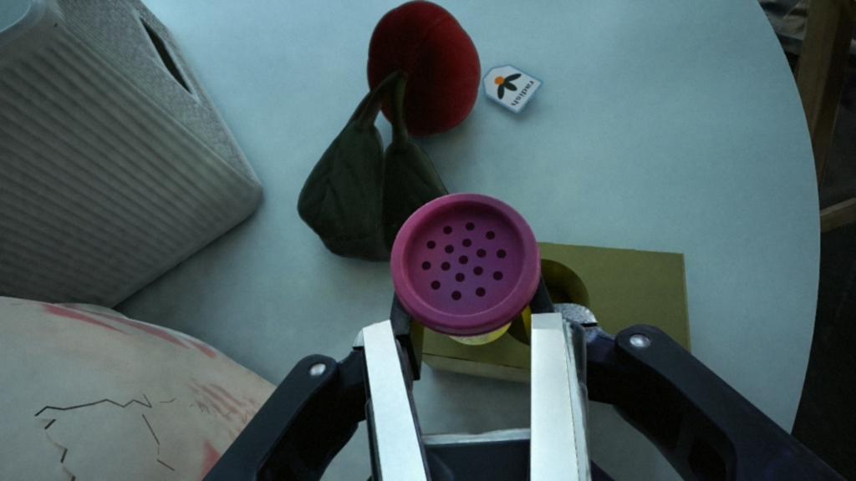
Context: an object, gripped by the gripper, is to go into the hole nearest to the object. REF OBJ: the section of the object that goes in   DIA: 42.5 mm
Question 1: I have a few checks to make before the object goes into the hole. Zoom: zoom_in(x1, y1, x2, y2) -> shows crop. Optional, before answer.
zoom_in(250, 81, 650, 481)
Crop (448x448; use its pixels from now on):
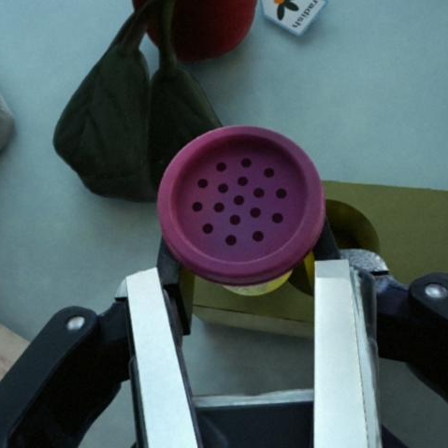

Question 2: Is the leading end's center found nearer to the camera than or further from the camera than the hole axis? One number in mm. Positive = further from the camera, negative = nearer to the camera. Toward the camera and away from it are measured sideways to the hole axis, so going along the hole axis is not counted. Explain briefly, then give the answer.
Leading end at (250, 249), hole at (325, 247)
Gap along the axis ≈ 13.2 mm
Pushed straight in, it lands at (253, 258)
Its miss has a component of 13.3 px nearer to the camera
Scale that way ≈ 2.3 px/mm
Offset = 13.3 / 2.3 = 5.8 mm
So: -5.8

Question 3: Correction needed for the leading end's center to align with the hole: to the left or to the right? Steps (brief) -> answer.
Leading end at (250, 249), hole at (325, 247)
Gap along the axis ≈ 13.2 mm
Pushed straight in, it lands at (253, 258)
Its miss has a component of 73.0 px to the left
Scale that way ≈ 2.4 px/mm
Offset = 73.0 / 2.4 = 30.4 mm
So: right

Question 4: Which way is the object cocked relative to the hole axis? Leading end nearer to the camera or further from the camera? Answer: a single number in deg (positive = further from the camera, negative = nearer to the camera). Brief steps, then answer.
If it were straight, the object would be seen about 17° from end-on
It's seen about 18° from end-on
Its tail end leans 18 - 17 = 1° further from the camera, so its leading end points nearer to the camera
So: -1

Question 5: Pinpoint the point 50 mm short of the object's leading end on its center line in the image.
(239, 201)

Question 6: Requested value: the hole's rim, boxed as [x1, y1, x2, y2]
[274, 199, 380, 299]

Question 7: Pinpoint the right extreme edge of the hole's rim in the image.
(380, 248)

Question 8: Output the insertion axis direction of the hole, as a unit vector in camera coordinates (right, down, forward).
[0.17, 0.42, 0.89]

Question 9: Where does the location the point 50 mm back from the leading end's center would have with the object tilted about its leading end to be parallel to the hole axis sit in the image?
(238, 204)

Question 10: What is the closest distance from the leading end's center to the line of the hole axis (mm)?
31.0 mm
